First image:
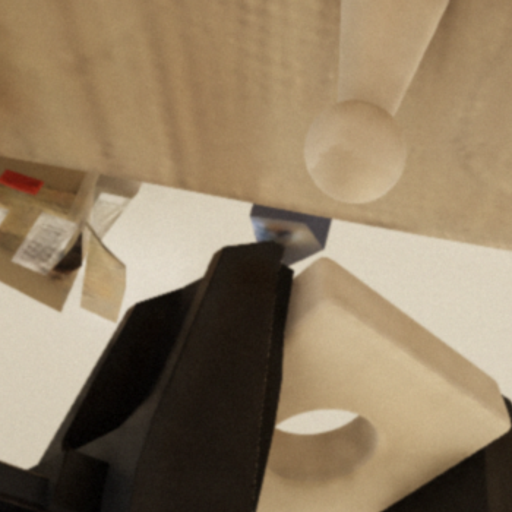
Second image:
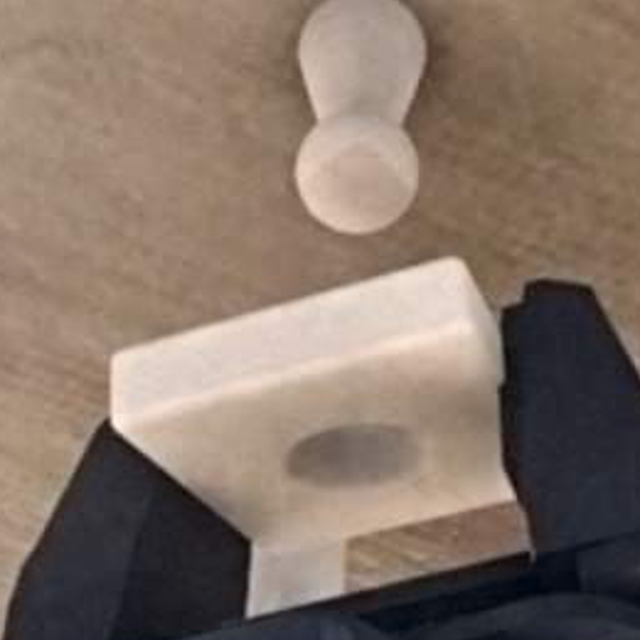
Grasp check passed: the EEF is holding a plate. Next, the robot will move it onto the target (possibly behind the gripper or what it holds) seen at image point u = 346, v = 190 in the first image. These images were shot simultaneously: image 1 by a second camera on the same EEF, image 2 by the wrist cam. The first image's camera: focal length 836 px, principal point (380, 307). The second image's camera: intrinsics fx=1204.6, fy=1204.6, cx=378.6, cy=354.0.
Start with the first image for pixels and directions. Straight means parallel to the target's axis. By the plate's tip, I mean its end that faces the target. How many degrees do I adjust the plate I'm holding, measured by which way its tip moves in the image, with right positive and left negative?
16°
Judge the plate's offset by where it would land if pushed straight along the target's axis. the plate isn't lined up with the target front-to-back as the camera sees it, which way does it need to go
back, away from the camera
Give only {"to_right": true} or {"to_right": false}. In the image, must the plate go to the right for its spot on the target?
{"to_right": false}
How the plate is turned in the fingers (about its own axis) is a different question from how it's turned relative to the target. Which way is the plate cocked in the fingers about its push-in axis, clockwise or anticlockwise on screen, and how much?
clockwise, 2°
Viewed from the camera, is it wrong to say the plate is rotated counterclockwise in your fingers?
Yes
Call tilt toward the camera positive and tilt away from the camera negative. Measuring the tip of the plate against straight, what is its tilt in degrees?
-18°
